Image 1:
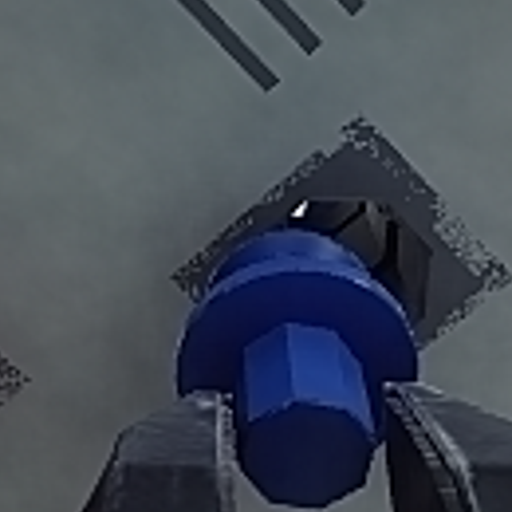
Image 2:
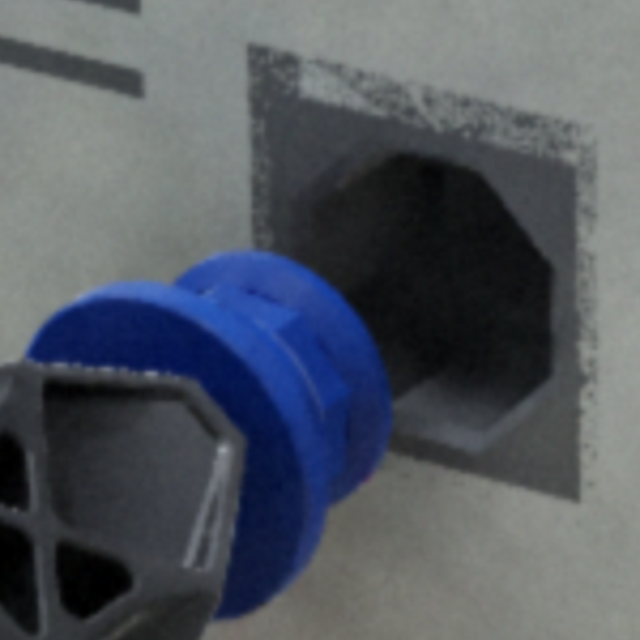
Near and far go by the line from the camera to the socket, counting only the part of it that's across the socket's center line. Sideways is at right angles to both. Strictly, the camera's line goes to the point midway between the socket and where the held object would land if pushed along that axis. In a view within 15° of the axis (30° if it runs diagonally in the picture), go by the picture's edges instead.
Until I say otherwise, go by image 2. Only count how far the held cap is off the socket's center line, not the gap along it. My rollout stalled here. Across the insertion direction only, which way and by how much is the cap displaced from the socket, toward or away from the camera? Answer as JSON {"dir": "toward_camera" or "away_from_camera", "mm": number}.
{"dir": "away_from_camera", "mm": 6.3}

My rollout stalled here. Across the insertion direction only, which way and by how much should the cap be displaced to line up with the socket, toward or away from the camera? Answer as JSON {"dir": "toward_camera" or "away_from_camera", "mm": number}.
{"dir": "toward_camera", "mm": 6.3}

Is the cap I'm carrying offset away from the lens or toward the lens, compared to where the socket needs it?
It's offset away from the lens.
